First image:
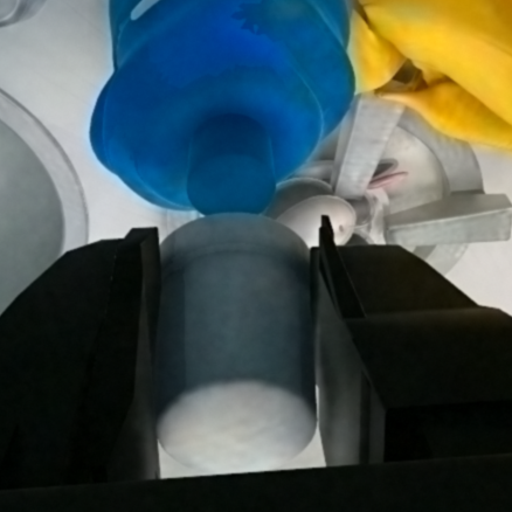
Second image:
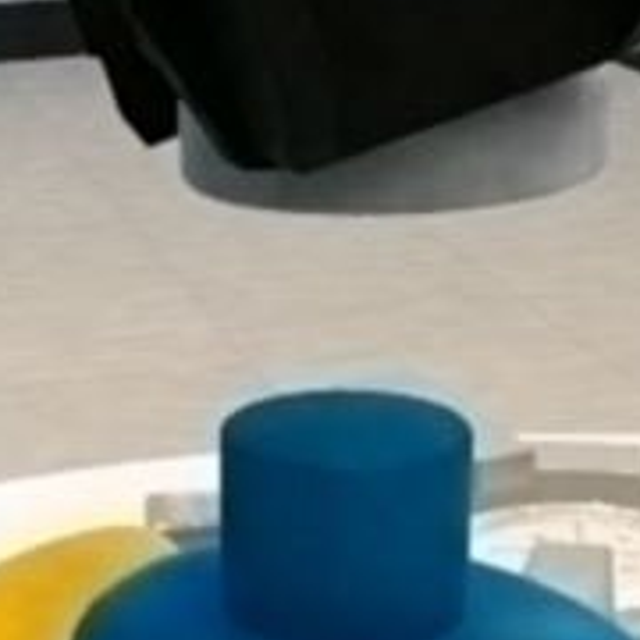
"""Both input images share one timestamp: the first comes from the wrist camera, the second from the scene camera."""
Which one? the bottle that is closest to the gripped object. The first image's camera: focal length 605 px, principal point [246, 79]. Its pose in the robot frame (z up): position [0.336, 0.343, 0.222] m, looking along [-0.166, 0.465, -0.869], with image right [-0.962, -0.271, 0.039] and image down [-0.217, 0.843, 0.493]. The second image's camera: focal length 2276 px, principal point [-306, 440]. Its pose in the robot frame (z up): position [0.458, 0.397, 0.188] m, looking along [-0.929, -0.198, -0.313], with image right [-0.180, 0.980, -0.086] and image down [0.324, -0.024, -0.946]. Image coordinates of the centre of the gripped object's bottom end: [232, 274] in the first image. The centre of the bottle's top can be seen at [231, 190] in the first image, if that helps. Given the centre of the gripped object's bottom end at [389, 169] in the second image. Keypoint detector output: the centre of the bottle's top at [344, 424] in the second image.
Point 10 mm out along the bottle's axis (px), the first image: [232, 231]
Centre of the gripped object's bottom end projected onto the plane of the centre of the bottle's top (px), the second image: [387, 420]
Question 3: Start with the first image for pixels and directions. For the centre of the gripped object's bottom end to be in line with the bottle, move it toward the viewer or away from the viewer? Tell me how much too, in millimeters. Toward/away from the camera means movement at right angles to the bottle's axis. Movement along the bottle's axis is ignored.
Toward, 2.7 mm
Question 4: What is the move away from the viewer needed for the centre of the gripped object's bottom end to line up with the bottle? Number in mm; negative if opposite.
-2.7
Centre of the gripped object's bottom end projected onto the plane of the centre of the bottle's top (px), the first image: [230, 202]
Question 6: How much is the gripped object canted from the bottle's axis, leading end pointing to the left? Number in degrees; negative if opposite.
0.2
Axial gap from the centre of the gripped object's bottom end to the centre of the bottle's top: 16.1 mm
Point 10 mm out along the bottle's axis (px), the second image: [345, 270]
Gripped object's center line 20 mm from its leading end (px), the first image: [235, 399]
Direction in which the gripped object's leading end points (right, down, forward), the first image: [-0.04, -0.48, 0.88]
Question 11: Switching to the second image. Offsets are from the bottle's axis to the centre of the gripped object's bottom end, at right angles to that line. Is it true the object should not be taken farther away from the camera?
Yes
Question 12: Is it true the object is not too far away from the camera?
No
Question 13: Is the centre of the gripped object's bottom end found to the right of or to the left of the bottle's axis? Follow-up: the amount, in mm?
Right, 2.6 mm
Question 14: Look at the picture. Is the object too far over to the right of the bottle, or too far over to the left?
right
